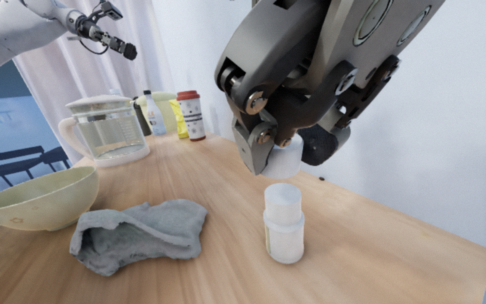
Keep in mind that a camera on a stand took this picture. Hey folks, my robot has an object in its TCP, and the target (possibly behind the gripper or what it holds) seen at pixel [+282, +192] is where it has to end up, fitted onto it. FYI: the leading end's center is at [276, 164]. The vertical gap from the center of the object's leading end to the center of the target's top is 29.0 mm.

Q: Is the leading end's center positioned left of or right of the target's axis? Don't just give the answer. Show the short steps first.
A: Leading end at [276, 164], target at [282, 192]
Gap along the axis ≈ 29.0 mm
Pushed straight on, it lands at [277, 193]
Its miss has a component of 4.5 px left
Scale that way ≈ 1.15 px/mm
Offset = 4.5 / 1.15 = 3.9 mm
So: Left
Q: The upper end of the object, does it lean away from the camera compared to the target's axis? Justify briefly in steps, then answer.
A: Leading end at [276, 164]
10 mm back along its center line: [277, 154]
If it were straight, that would be at [275, 153]
The difference has a component of 0.6 px toward the camera
At about 0.48 px/mm, that's 0.6 / 0.48 = 1.2 mm
Its upper end leans asin(1.2 / 10) = 7° that way, so its leading end points away from the camera
So: No
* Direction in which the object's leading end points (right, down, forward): [0.06, 0.87, 0.49]
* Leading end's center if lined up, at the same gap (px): [281, 163]
